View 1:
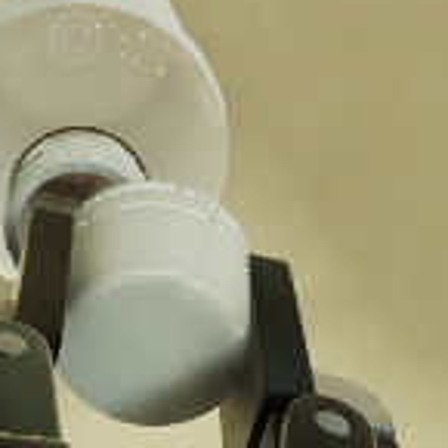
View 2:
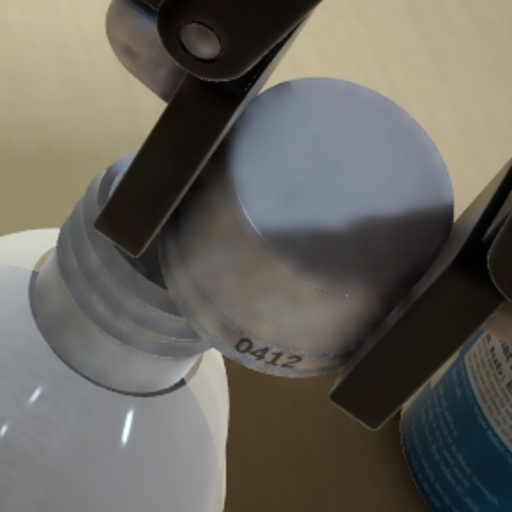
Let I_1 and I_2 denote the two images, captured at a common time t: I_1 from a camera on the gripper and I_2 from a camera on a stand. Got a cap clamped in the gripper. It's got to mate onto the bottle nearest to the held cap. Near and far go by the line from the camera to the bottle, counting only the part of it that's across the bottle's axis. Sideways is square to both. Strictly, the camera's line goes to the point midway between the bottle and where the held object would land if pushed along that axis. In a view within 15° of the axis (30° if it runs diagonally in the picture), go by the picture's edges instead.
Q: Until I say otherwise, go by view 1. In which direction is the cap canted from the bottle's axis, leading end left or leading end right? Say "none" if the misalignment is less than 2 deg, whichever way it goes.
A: Right

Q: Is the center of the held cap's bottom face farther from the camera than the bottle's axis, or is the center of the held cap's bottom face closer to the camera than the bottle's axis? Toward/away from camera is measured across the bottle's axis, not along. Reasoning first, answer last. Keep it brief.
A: View 1: leading end at (152, 261), bottle at (79, 232)
View 2: leading end at (276, 262), bottle at (183, 224)
Let g be the gap along the axis, d the offset away from view 1's camera, and s the offset to the right in view 1
s ≈ 11.7 mm
In view 1 it looks 5.0 mm out along the axis: 0.33 g + 0.94 d - 0.08 s = 5.0
In view 2 it looks 3.2 mm out along the axis: 0.75 g - 0.63 d + 0.21 s = 3.2
Solving: g = 4.9 mm, d = 4.6 mm
So: Farther

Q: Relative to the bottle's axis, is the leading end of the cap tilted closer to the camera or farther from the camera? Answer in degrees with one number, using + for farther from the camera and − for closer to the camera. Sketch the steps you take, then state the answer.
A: Leading end at (152, 261)
20 mm back along its center line: (150, 339)
If it were straight, that would be at (161, 308)
The difference has a component of 31.9 px farther from the camera
At about 6.25 px/mm, that's 31.9 / 6.25 = 5.1 mm
Its tail end leans asin(5.1 / 20) = 15° that way, so its leading end points closer to the camera
So: -15
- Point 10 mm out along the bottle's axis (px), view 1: (80, 253)
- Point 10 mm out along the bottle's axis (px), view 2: (217, 177)
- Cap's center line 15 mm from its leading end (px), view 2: (318, 210)
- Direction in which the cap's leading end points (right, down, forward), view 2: [-0.25, 0.46, 0.85]
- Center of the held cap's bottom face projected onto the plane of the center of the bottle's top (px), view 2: (259, 283)
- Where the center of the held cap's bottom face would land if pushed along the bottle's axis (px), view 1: (150, 251)

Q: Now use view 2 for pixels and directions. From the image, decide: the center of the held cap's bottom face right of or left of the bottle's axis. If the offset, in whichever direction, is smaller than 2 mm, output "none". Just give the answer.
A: Right
